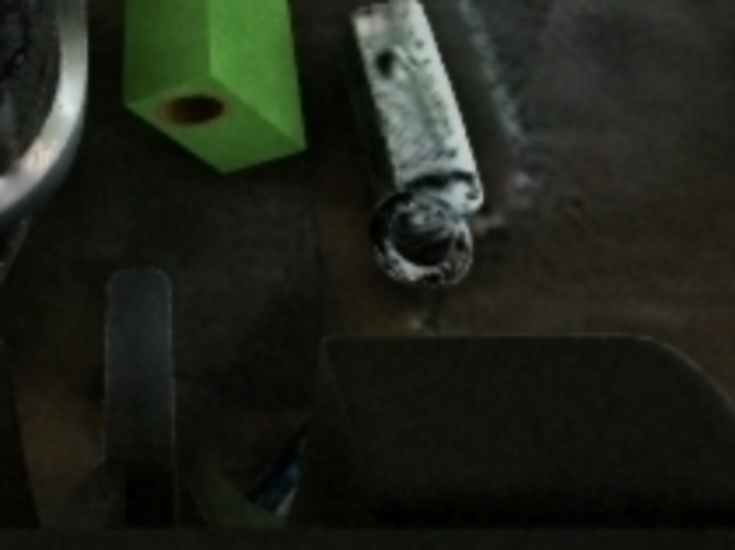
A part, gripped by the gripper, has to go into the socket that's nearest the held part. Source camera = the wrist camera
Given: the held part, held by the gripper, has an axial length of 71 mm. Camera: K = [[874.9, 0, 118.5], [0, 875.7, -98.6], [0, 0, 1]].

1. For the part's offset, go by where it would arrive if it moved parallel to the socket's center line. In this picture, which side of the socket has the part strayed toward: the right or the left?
It has strayed toward the left.
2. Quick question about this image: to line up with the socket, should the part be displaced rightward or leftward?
It should be displaced rightward.
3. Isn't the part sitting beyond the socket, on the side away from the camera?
No
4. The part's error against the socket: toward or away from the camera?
Toward
